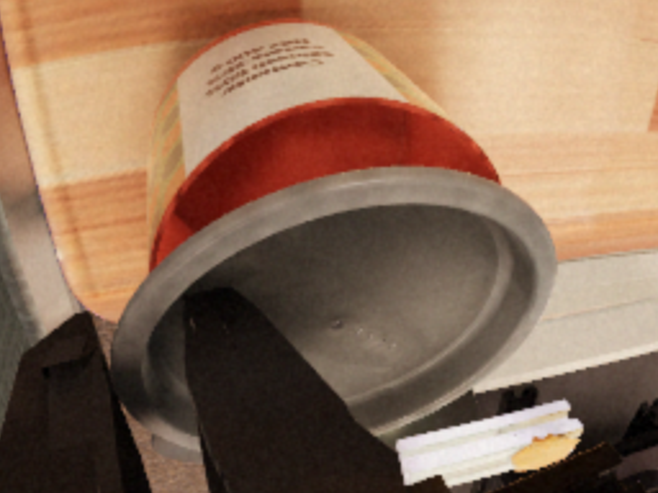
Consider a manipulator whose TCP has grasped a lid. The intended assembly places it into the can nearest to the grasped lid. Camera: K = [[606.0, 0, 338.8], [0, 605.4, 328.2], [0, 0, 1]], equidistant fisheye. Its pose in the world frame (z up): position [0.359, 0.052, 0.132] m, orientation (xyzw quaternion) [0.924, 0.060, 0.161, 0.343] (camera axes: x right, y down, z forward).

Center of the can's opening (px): (339, 276)
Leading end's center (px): (335, 318)
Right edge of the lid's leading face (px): (507, 255)
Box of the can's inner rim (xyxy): [155, 104, 502, 400]
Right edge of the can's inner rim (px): (503, 209)
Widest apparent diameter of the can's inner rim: 359 px
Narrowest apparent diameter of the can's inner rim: 282 px
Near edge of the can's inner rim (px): (276, 119)
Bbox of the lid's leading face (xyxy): [146, 173, 507, 411]
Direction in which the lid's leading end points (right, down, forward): [-0.27, -0.80, 0.54]
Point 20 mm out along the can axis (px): (375, 357)
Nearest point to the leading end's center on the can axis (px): (361, 325)
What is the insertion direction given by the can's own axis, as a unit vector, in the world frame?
[0.00, 0.00, -1.00]
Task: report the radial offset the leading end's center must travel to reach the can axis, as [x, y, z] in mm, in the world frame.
[4.6, -1.4, 0.0]
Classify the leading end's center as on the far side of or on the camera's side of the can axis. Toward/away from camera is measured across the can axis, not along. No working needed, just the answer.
Camera's side
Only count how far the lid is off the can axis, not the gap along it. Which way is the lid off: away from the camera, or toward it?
toward
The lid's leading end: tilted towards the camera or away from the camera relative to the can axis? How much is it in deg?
13.0° towards
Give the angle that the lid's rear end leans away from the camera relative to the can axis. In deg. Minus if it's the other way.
+13.0
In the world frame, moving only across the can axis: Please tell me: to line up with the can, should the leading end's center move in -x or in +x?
+x
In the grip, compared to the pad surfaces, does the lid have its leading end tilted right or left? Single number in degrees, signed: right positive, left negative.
+5.1
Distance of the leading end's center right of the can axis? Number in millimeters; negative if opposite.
-3.2
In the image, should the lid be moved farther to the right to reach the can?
Yes
